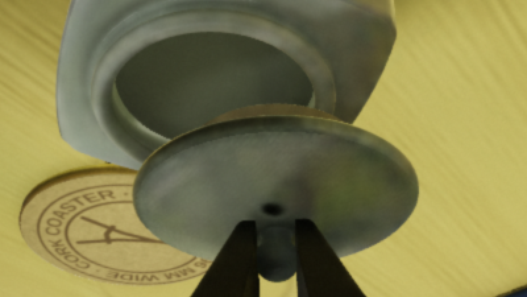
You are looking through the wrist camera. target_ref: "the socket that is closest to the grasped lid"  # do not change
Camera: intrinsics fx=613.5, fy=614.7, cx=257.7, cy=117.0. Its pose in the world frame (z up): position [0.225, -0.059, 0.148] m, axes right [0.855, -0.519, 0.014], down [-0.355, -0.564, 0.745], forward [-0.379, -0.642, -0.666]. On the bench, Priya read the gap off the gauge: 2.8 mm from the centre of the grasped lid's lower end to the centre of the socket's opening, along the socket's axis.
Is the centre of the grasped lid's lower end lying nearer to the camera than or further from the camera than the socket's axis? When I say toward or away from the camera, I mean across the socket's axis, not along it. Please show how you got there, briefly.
Leading end at (273, 156), socket at (214, 113)
Gap along the axis ≈ 2.8 mm
Pushed straight in, it lands at (273, 146)
Its miss has a component of 32.7 px further from the camera
Scale that way ≈ 3.2 px/mm
Offset = 32.7 / 3.2 = 10.2 mm
Answer: Further
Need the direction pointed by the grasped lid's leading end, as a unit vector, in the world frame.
[0.05, 0.07, -1.00]
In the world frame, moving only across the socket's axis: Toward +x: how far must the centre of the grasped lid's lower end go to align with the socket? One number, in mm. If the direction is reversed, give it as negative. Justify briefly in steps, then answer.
Move to the right ≈ -11.9 mm, along [0.85, -0.53, 0.00]
Move further from the camera ≈ -10.2 mm, along [-0.53, -0.85, 0.00]
x: -11.9 × 0.85 + -10.2 × -0.53 = -4.7 mm
Answer: -4.7
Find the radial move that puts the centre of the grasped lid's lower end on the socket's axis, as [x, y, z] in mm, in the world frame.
[-4.6, 15.0, 0.0]
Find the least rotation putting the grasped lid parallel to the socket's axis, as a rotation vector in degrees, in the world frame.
[-4, 3, 0]
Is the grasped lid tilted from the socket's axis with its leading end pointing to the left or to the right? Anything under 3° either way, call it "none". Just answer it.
none
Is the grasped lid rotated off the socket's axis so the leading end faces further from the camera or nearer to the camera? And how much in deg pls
Nearer, 5°
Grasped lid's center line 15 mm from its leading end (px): (275, 221)
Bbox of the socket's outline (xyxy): [109, 34, 318, 174]
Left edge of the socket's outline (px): (110, 113)
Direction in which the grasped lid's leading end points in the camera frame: [-0.01, -0.80, 0.60]
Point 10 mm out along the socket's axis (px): (212, 153)
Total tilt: 5°
